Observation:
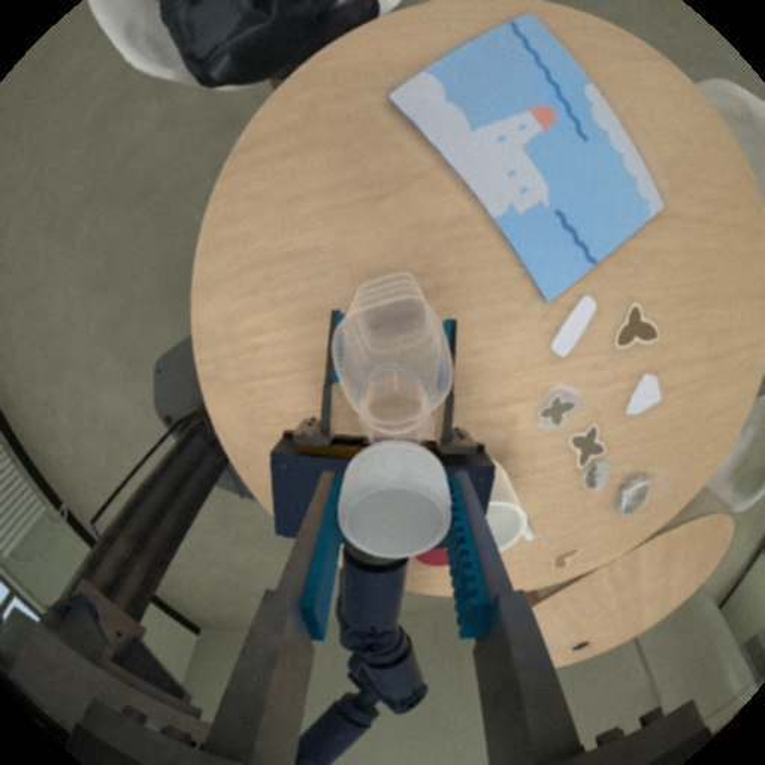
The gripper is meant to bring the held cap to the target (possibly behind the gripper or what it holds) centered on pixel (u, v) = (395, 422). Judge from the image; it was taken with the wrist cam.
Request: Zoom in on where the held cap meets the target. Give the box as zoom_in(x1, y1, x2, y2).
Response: zoom_in(250, 340, 510, 600)
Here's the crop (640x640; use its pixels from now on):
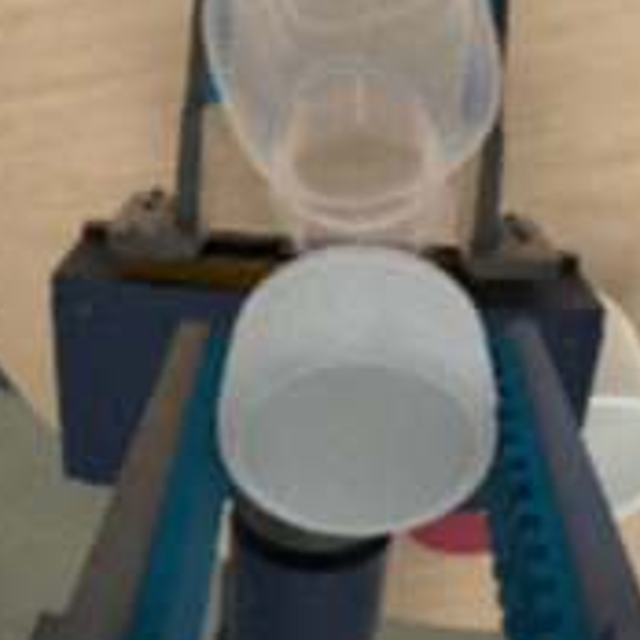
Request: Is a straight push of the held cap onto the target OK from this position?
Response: Not yet. Swing the held cap's rear end 5° away from the camera, pivoting on its leading end. Move the held cap 7.4 mm toward the camera. Then slide it straight on.
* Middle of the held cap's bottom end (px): x=358, y=341
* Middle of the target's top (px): x=359, y=202
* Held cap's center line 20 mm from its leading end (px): x=358, y=443
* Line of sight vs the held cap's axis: 36°
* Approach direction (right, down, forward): [0.03, -0.42, 0.91]
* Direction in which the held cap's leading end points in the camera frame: [0.03, -0.33, 0.94]
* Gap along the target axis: 23.7 mm
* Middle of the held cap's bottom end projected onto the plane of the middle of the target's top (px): x=357, y=242
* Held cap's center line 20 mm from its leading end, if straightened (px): x=359, y=454
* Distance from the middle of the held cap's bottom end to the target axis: 7.4 mm
